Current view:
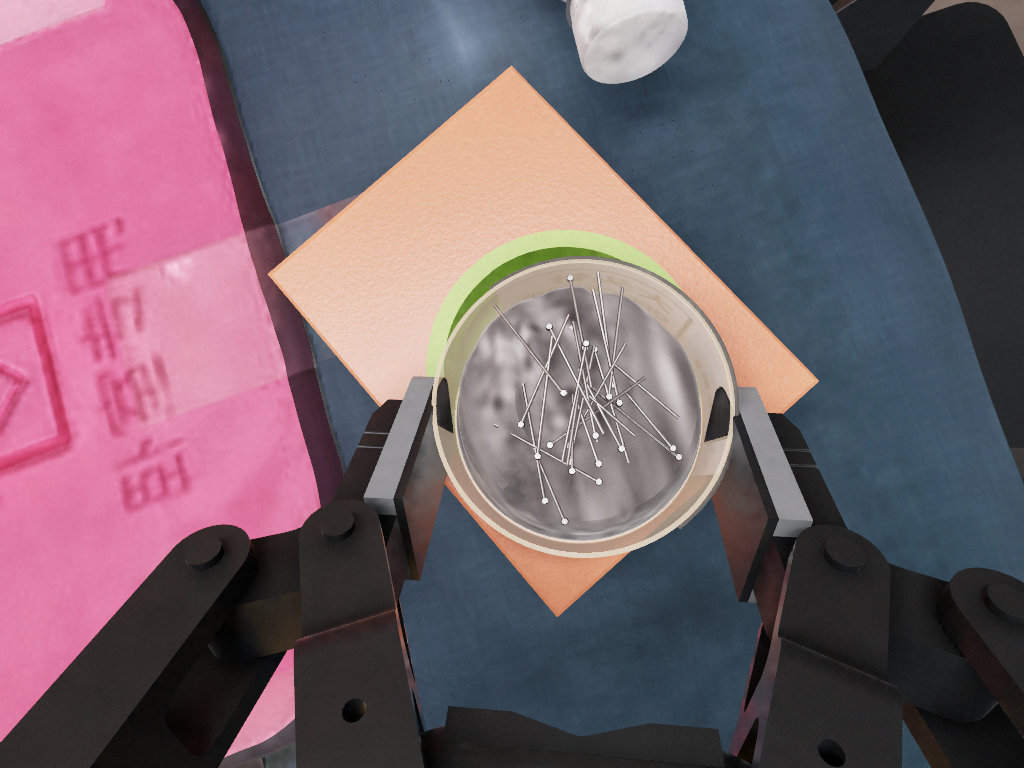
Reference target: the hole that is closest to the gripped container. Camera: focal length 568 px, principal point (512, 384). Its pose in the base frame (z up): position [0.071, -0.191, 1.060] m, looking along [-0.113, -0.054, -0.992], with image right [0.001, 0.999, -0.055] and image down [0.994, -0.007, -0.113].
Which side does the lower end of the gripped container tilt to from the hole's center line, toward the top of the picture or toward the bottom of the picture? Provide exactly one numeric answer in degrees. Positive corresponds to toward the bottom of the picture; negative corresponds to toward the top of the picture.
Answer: 3
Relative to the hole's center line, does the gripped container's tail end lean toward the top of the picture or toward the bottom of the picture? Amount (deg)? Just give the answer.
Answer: up, 3°
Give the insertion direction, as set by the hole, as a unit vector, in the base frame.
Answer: [0.00, 0.00, -1.00]
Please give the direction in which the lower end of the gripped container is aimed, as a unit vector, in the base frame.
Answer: [0.06, 0.03, -1.00]
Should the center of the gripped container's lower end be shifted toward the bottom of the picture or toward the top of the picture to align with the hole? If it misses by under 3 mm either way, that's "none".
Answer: up
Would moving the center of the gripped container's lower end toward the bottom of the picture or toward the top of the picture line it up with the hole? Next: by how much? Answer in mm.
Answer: up, 13.7 mm
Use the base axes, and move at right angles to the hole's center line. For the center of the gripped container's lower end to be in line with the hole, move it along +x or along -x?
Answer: -x
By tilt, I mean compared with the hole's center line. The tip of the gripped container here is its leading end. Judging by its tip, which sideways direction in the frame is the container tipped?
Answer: Right
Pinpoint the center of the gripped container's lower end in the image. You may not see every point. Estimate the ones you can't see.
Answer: (576, 416)
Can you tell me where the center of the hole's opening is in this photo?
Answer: (564, 364)
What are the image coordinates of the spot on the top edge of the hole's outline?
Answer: (563, 246)
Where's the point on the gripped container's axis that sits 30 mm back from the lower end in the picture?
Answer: (581, 397)
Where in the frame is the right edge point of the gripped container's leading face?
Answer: (703, 415)
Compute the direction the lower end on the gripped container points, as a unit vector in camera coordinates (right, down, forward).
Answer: [0.08, 0.17, 0.98]
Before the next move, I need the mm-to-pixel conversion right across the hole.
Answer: 4.0
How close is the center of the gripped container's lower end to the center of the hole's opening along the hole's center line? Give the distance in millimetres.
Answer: Unclear from nearly end-on: about 6 to 21 mm. A look from the side would help.
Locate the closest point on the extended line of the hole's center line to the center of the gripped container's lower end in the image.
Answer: (565, 358)
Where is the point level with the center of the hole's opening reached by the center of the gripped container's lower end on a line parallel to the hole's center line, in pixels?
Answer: (574, 418)
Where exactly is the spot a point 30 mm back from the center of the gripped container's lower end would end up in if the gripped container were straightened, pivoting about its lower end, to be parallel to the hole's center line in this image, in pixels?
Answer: (586, 406)
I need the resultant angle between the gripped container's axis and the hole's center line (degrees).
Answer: 4°
